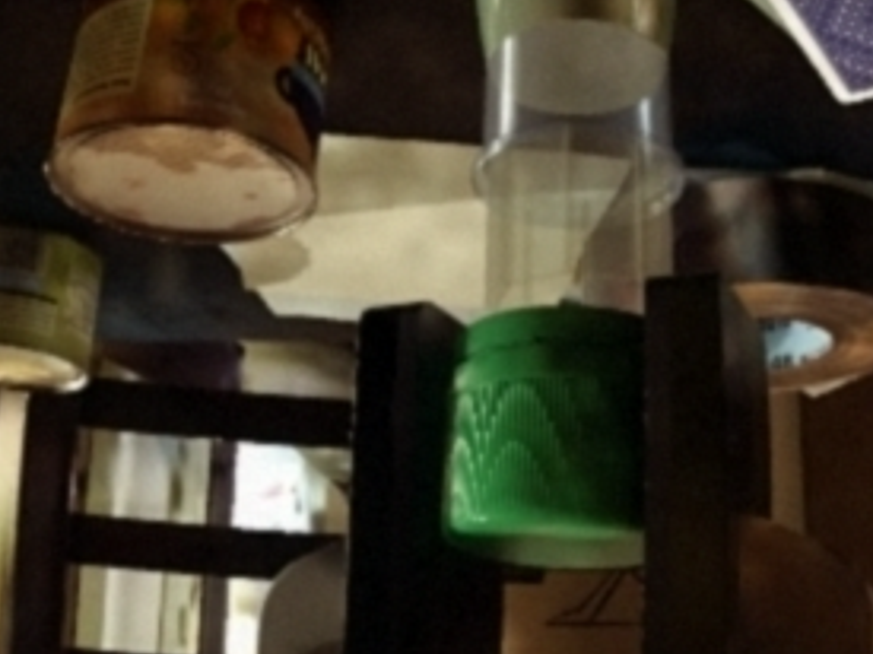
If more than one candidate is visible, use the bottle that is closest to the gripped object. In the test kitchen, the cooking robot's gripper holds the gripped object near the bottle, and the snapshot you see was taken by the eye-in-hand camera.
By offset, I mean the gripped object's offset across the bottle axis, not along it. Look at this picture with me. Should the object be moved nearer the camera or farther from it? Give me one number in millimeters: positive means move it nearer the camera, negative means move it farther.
-3 mm

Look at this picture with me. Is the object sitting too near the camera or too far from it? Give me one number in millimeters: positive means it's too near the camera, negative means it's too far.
+3 mm

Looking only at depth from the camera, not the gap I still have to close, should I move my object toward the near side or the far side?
Toward the far side.

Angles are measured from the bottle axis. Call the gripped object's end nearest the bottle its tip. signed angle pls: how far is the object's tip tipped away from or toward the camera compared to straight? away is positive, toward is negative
+3°
